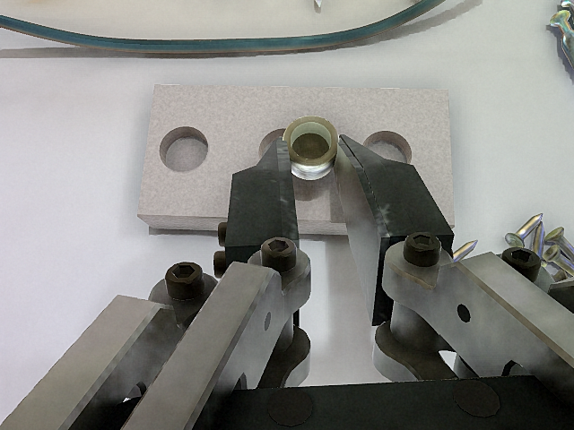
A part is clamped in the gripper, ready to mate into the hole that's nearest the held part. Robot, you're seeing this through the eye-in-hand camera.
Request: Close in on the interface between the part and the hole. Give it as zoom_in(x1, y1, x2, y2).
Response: zoom_in(240, 130, 410, 300)
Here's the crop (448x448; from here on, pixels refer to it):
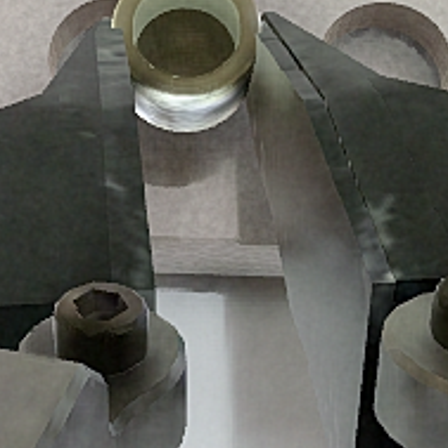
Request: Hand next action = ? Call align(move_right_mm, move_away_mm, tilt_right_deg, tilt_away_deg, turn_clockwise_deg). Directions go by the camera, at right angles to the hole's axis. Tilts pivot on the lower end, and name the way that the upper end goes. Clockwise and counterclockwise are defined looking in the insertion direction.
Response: align(-7.6, 6.8, -1, -1, 0)
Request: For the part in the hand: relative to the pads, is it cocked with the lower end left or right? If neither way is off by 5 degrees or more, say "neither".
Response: neither
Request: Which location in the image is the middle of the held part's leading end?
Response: (184, 74)
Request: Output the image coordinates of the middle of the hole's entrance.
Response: (114, 56)
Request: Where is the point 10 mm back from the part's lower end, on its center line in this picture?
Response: (186, 34)
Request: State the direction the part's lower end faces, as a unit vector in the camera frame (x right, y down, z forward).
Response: [0.03, 0.29, 0.96]
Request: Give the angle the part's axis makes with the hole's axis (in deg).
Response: 2 degrees
